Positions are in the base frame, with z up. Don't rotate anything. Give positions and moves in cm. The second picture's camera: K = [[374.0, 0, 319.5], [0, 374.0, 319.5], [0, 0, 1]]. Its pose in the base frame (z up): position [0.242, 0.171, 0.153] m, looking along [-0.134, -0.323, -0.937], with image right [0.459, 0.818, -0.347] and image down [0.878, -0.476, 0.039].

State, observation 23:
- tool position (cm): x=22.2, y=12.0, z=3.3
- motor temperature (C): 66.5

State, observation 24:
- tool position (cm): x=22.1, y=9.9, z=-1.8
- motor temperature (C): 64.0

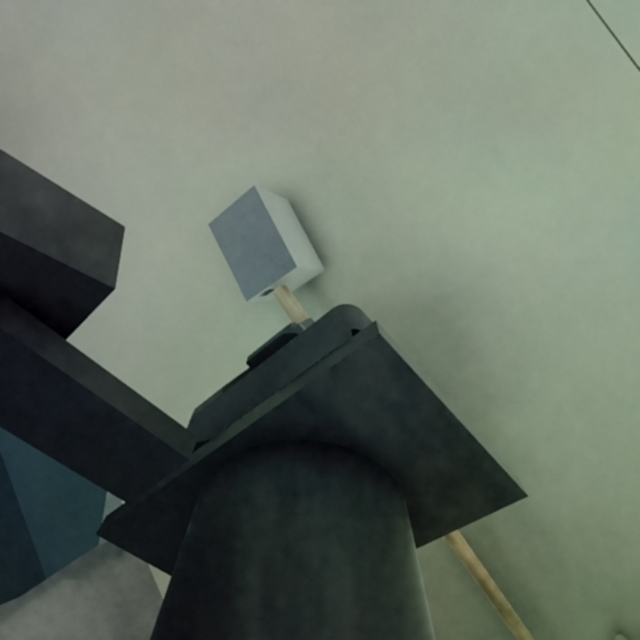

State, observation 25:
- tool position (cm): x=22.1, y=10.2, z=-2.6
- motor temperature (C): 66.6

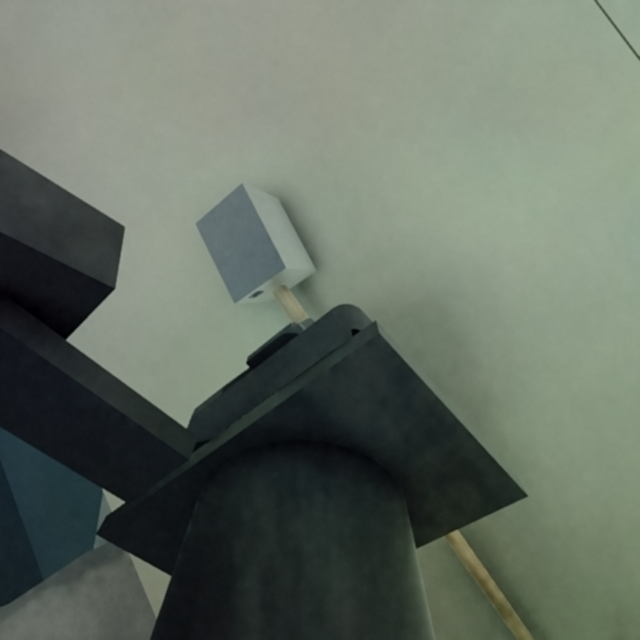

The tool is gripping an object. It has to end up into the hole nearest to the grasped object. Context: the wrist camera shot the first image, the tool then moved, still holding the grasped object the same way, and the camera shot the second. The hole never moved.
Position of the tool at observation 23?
x=22.2, y=12.0, z=3.3
